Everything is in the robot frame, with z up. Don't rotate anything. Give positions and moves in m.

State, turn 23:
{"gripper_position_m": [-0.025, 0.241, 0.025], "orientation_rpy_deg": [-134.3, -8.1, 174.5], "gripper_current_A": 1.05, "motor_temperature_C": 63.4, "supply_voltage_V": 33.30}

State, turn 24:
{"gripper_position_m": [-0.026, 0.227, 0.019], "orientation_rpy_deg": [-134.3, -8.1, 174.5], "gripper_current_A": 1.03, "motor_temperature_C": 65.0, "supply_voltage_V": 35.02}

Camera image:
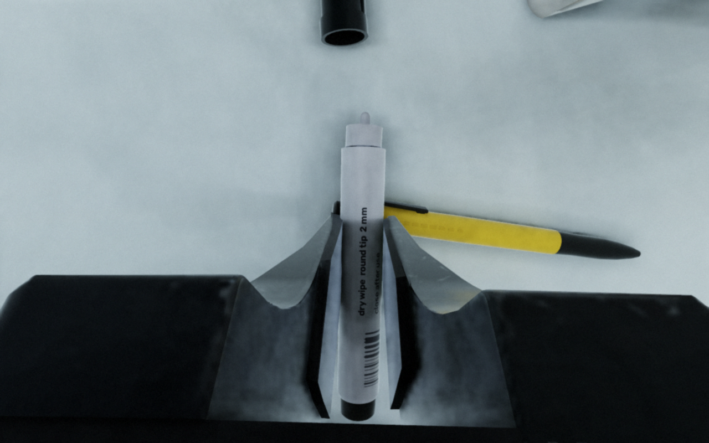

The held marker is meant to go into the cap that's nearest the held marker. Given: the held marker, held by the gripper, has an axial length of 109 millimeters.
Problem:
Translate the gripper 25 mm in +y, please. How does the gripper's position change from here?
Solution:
[0.000, 0.025, 0.000]
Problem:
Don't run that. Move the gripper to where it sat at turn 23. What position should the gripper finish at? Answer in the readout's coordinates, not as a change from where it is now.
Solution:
[-0.025, 0.241, 0.025]
